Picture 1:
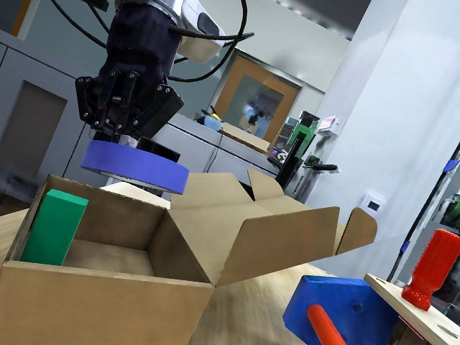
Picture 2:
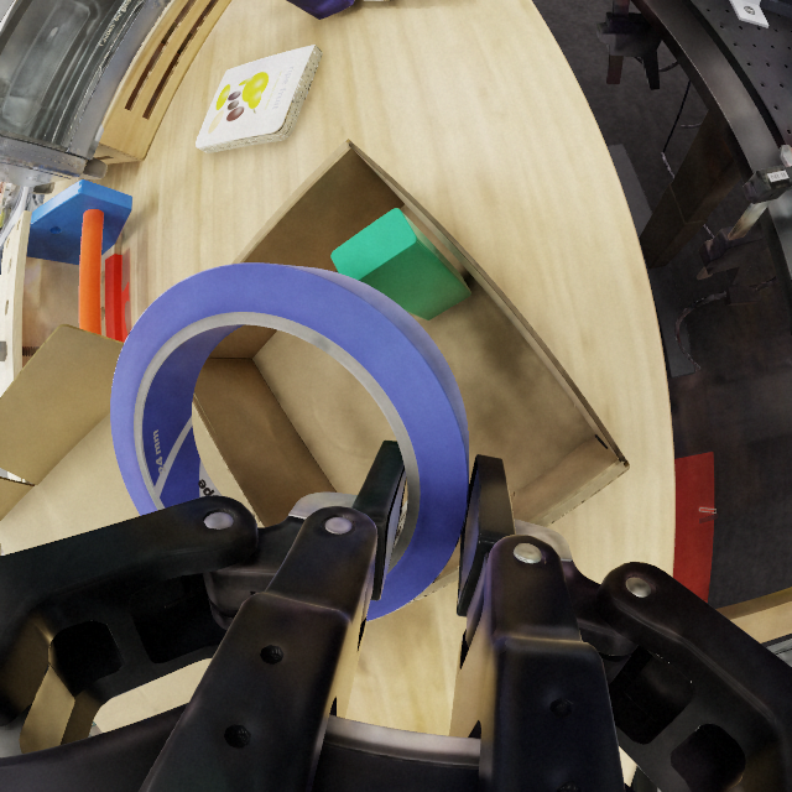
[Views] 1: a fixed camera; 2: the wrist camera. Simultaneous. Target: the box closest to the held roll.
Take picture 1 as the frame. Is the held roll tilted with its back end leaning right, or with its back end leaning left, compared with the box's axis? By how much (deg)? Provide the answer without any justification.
5° left

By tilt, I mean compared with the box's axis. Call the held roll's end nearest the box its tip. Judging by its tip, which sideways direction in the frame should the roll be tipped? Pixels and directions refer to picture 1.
Left
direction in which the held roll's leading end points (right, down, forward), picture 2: [0.16, -0.27, 0.95]
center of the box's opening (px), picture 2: (335, 394)

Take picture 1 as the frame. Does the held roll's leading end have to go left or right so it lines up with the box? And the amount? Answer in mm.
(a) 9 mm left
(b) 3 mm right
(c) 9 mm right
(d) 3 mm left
b

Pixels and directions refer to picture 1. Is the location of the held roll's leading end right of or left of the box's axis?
left

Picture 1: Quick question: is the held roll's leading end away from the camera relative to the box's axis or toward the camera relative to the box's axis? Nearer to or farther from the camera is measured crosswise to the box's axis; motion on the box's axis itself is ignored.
away

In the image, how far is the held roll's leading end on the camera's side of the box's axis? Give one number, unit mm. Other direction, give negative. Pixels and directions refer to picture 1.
-15
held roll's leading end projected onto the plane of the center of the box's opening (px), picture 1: (119, 217)
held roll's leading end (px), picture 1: (134, 181)
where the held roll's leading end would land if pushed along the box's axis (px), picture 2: (355, 427)
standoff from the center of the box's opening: 41 mm
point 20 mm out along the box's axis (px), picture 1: (127, 205)
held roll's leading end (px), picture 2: (293, 442)
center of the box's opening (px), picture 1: (119, 223)

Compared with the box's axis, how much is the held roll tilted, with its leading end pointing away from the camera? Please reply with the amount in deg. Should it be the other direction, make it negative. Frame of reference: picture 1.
-17

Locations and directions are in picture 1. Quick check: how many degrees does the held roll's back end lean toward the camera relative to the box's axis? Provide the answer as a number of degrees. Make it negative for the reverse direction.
-17
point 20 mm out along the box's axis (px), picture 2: (307, 397)
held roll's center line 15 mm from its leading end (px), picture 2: (272, 463)

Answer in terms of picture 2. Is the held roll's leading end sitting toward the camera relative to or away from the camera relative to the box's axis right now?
toward

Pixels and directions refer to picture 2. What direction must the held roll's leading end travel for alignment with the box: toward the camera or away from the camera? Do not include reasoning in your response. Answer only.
away
